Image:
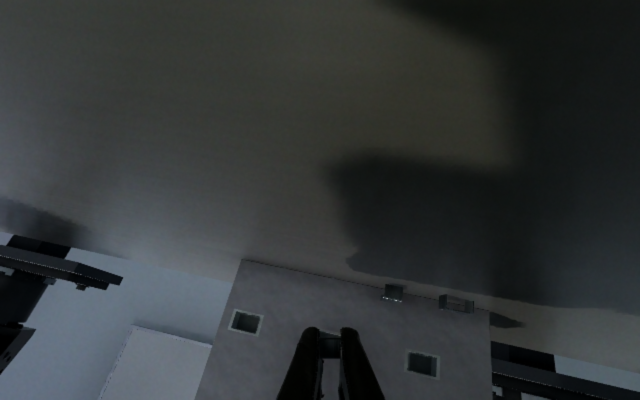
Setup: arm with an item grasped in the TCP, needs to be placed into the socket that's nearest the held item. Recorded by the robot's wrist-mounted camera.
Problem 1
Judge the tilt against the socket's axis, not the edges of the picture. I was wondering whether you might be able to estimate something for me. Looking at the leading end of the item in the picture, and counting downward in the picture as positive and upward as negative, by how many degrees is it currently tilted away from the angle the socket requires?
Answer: -4°

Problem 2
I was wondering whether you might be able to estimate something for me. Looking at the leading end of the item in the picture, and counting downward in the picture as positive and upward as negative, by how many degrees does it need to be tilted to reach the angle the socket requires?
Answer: +4°

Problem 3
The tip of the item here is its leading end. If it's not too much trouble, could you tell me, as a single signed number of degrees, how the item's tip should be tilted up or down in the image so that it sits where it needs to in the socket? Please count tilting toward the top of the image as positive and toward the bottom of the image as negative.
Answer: -4°

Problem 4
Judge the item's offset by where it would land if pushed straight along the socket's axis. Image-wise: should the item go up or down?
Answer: Up

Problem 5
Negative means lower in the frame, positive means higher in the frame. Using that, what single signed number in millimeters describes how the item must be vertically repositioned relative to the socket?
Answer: +1.8 mm

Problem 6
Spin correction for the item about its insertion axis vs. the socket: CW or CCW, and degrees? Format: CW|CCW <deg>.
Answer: CW 12
